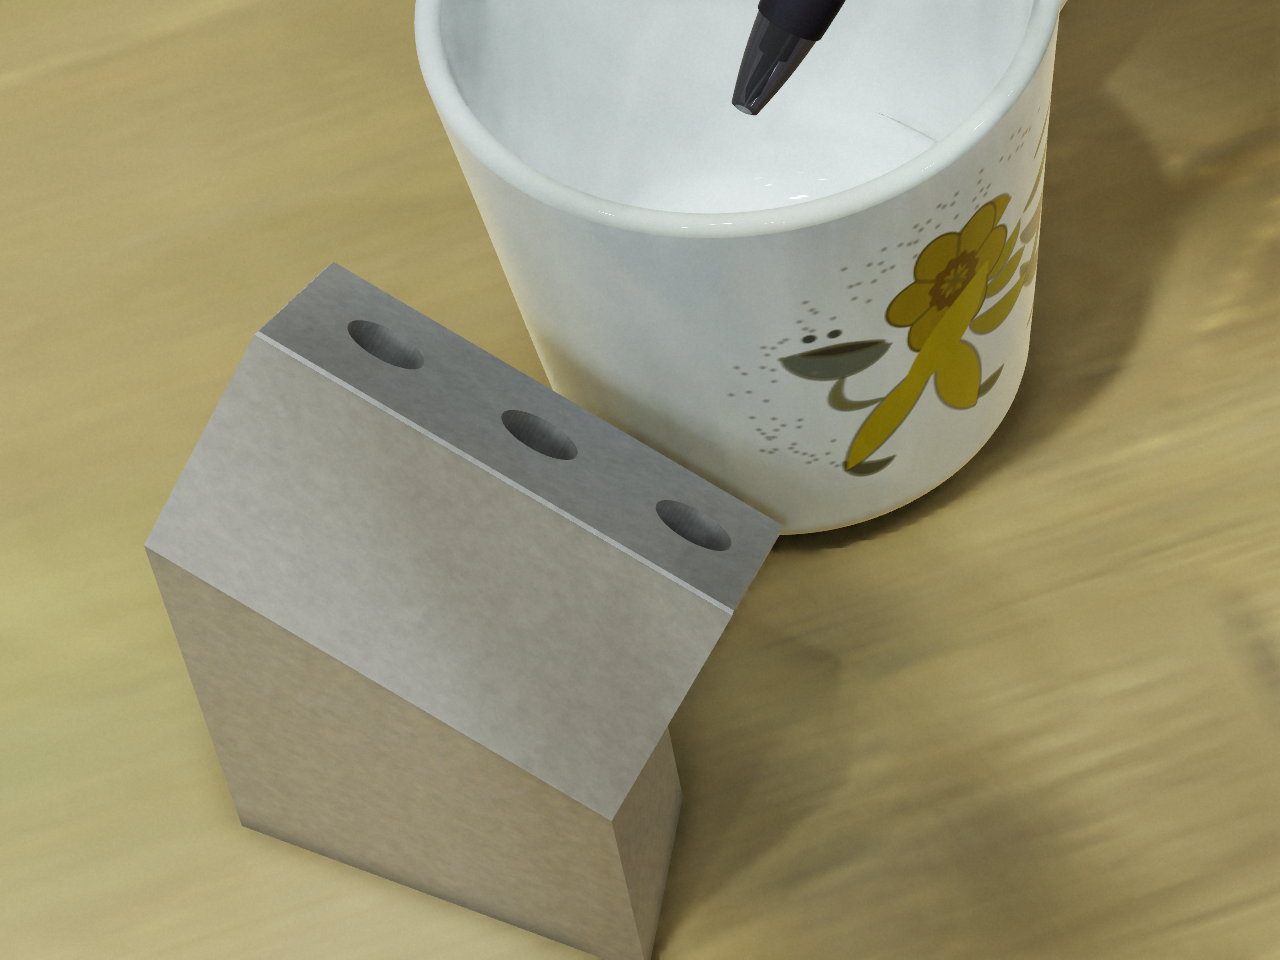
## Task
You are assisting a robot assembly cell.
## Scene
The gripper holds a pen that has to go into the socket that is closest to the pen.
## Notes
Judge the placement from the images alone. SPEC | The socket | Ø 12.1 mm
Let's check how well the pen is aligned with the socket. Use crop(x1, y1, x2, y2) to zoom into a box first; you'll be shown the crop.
crop(320, 0, 980, 660)
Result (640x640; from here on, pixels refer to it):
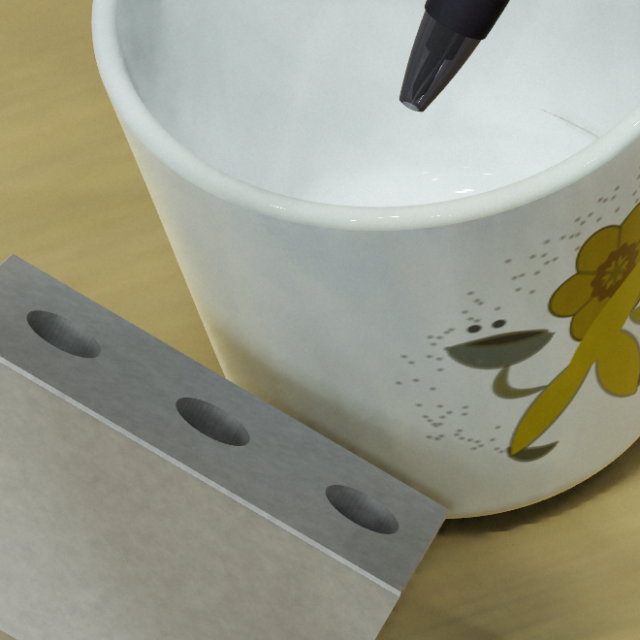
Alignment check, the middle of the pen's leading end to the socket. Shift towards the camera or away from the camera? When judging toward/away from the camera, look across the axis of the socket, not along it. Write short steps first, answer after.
Leading end at (410, 106), socket at (212, 421)
Gap along the axis ≈ 55.5 mm
Pushed straight in, it lands at (231, 425)
Its miss has a component of 6.2 px away from the camera
Scale that way ≈ 2.51 px/mm
Offset = 6.2 / 2.51 = 2.5 mm
Answer: Towards
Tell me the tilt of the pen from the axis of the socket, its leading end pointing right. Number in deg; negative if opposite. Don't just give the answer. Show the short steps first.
Leading end at (410, 106)
10 mm back along its center line: (442, 46)
If it were straight, that would be at (443, 46)
The difference has a component of 1.7 px left
At about 7.12 px/mm, that's 1.7 / 7.12 = 0.2 mm
Its tail end leans asin(0.2 / 10) = 1° that way, so its leading end points right
Answer: 1
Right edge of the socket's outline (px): (249, 442)
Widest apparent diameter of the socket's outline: 83 px
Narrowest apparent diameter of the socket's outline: 30 px
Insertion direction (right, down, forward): [-0.46, 0.81, 0.36]
